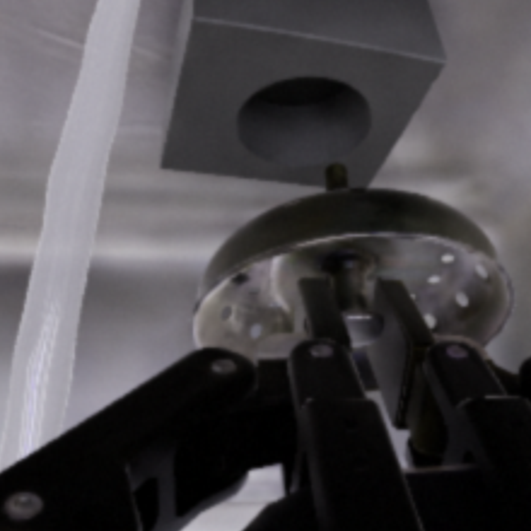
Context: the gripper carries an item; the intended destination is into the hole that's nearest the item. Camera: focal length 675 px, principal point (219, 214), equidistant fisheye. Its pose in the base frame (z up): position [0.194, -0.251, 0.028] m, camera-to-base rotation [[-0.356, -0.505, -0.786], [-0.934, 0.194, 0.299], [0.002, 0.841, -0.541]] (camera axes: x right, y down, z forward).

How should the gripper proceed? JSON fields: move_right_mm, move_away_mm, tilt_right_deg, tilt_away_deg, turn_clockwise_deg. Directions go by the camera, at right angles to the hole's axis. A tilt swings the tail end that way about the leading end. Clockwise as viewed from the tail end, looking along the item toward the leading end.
{"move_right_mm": -7.6, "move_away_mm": 0.9, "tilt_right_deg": 0, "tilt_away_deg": 5, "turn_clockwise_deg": 0}
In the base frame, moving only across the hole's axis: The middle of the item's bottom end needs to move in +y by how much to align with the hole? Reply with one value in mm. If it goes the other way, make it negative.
7.6
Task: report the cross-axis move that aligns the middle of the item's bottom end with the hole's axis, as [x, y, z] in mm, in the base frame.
[0.4, 7.6, 0.0]
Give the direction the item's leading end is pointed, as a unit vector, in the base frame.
[-0.09, 0.02, -1.00]
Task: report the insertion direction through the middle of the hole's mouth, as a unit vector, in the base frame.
[0.00, 0.00, -1.00]
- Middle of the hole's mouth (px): (304, 124)
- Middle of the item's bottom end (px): (335, 168)
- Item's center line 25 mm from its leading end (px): (344, 240)
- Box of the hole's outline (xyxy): [235, 76, 372, 165]
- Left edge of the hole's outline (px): (236, 132)
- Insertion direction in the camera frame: [0.00, -0.84, 0.54]
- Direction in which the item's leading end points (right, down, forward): [0.01, -0.79, 0.61]
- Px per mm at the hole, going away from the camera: 2.1
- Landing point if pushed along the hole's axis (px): (329, 120)
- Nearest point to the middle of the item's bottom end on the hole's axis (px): (309, 173)
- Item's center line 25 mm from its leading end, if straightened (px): (344, 244)
